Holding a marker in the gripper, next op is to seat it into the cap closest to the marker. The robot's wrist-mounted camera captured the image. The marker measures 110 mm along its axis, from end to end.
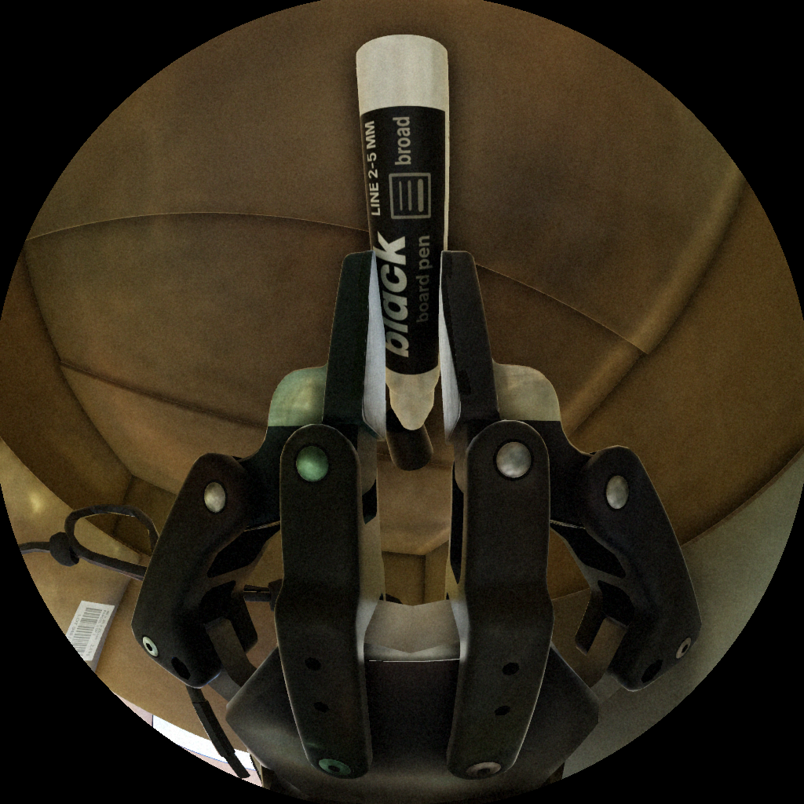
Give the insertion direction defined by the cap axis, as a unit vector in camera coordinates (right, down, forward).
[0.21, 0.71, 0.67]
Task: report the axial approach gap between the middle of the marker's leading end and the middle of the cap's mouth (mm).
4.3
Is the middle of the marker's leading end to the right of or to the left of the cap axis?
right
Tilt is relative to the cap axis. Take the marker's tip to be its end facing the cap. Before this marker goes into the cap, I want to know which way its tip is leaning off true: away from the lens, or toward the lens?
Away from the lens
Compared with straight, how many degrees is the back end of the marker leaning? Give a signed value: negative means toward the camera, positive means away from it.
-3°
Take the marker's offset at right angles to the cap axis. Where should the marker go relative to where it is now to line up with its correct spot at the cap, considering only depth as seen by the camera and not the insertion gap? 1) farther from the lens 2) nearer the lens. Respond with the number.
1
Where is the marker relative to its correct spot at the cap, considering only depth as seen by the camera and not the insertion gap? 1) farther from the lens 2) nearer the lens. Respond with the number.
2
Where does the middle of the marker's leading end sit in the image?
(412, 421)
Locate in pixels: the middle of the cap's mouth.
(401, 418)
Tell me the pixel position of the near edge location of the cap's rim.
(404, 431)
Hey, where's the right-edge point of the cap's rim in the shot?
(419, 413)
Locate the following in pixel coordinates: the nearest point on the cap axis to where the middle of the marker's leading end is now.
(398, 410)
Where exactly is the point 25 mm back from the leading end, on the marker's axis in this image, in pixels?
(411, 365)
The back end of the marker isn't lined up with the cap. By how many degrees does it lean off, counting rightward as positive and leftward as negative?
+10°
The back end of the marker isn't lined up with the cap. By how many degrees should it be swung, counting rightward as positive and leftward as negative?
-10°
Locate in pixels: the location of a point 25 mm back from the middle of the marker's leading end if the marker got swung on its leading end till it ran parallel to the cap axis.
(397, 365)
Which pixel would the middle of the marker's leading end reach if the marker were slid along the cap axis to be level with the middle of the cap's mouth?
(414, 429)
